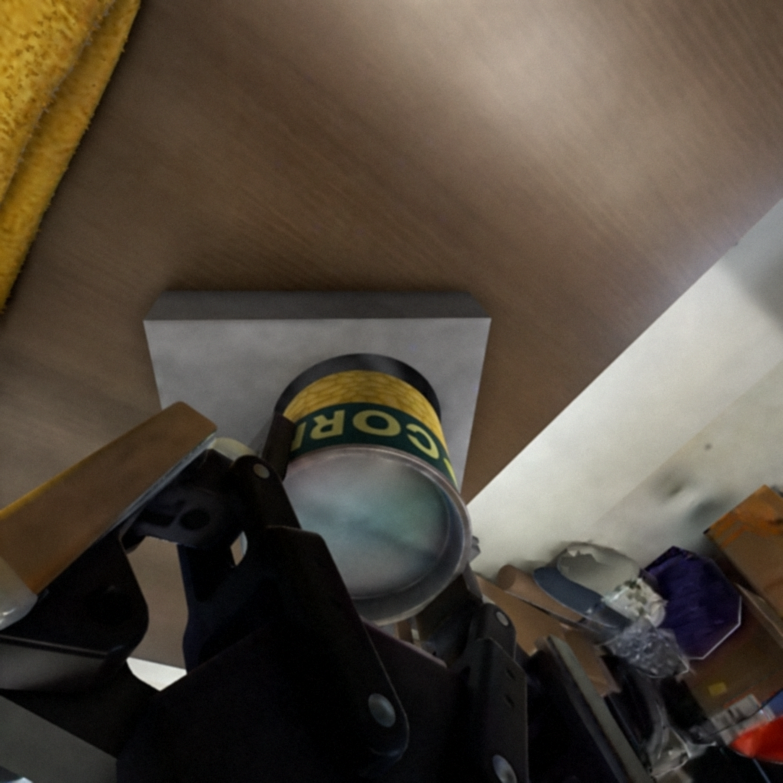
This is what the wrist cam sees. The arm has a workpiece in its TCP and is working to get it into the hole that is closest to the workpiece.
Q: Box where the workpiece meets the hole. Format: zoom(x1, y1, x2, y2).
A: zoom(90, 290, 510, 710)
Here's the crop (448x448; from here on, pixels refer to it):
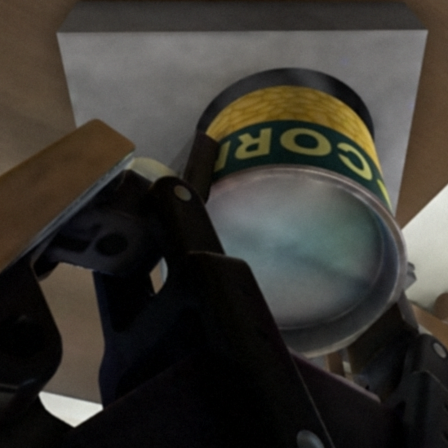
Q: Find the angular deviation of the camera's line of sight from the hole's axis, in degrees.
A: 36.2 degrees
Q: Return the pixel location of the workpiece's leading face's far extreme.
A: (299, 236)
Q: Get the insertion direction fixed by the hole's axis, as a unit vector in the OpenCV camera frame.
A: [-0.16, -0.52, 0.84]
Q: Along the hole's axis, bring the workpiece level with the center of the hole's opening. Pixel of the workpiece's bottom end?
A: (286, 154)
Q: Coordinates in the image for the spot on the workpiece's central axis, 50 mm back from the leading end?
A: (285, 258)
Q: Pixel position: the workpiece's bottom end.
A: (288, 166)
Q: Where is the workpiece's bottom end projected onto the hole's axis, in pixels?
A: (287, 160)
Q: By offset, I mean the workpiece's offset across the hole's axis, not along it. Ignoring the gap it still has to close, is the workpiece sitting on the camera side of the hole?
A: No
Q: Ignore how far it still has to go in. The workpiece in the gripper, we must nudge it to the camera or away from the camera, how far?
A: To the camera, 3 mm.
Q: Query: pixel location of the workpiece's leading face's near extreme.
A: (275, 85)
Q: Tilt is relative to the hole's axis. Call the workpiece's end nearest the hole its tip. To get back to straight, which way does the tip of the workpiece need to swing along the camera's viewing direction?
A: Toward the camera
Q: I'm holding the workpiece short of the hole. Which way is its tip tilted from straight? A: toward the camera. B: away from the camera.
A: B
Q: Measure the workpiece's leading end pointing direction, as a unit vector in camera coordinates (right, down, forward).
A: [-0.04, -0.41, 0.91]
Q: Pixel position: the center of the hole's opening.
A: (285, 148)
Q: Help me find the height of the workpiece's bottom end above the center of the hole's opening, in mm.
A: 7 mm
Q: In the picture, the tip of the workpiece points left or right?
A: right
